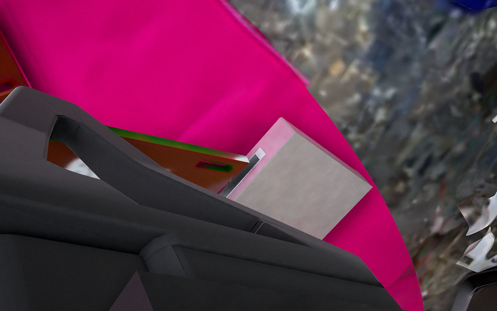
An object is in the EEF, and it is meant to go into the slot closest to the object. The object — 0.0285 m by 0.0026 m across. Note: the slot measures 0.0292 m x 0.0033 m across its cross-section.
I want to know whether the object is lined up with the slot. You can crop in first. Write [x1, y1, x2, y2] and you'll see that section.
[40, 0, 320, 280]
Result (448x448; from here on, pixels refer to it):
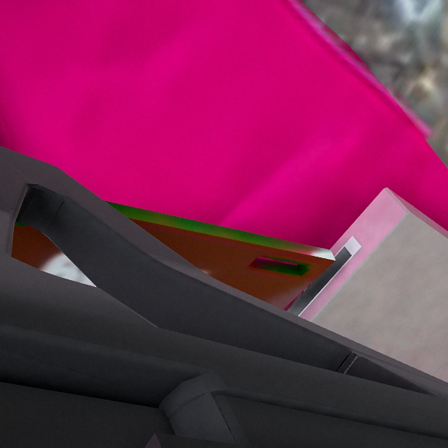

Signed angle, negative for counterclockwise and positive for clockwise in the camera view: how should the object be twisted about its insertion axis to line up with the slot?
-14.3°

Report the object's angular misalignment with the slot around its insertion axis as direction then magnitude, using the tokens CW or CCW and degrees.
CW 14.3

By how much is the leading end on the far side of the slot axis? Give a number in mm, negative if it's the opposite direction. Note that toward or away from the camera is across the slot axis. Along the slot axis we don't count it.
0.2

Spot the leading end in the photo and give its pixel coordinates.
(288, 297)

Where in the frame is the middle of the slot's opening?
(302, 302)

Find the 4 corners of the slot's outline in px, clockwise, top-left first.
(344, 246), (351, 255), (260, 357), (254, 347)

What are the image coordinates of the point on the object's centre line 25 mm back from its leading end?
(191, 283)

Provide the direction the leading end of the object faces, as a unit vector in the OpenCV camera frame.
[0.67, 0.15, 0.73]

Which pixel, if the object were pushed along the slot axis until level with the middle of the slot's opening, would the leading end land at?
(300, 303)

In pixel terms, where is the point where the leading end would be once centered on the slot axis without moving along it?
(289, 296)

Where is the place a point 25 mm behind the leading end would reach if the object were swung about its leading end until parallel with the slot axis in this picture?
(199, 254)

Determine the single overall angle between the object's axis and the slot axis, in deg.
12.6
